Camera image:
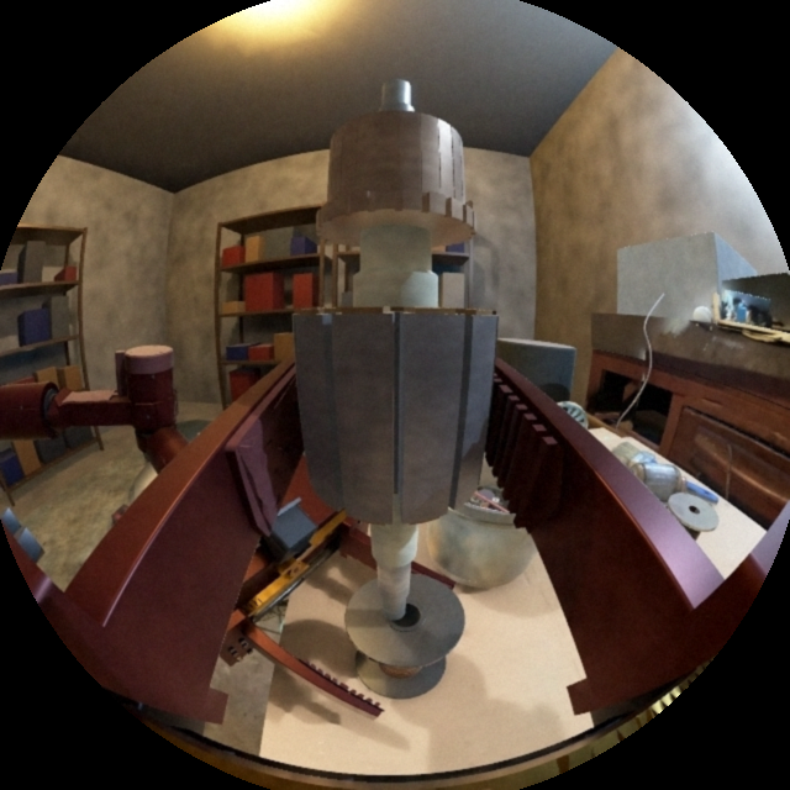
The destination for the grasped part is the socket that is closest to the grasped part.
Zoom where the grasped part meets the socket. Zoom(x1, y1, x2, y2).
zoom(330, 550, 460, 680)
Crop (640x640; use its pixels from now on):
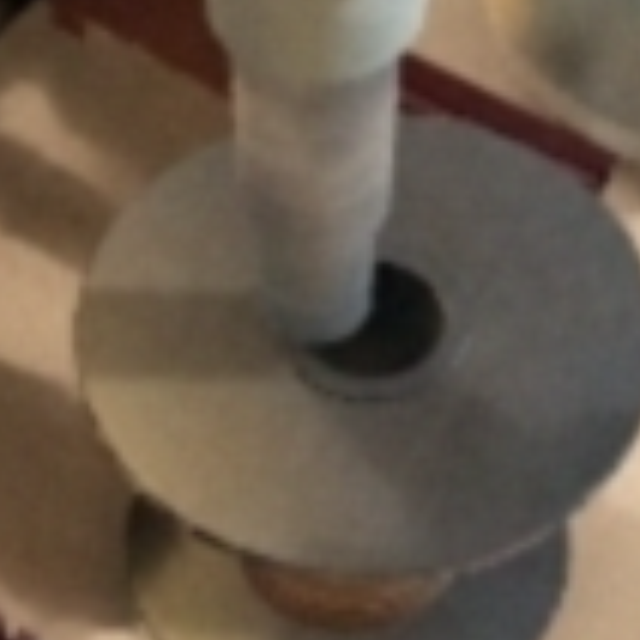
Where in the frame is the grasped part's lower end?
(314, 302)
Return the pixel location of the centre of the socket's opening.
(370, 317)
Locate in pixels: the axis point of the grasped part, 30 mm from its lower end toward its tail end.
(315, 123)
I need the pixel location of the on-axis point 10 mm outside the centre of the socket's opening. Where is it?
(375, 264)
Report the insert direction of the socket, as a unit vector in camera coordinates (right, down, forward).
[-0.02, 0.96, 0.26]
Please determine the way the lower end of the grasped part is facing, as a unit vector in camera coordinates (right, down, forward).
[-0.01, 0.95, 0.31]
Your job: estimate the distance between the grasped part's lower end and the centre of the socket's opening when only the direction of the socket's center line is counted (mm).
5.6 mm
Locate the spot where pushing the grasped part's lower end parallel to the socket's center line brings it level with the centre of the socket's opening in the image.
(313, 331)
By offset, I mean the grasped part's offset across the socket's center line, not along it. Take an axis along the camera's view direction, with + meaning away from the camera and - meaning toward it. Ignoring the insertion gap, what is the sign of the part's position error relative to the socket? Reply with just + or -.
-
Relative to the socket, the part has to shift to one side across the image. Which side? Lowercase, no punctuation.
right
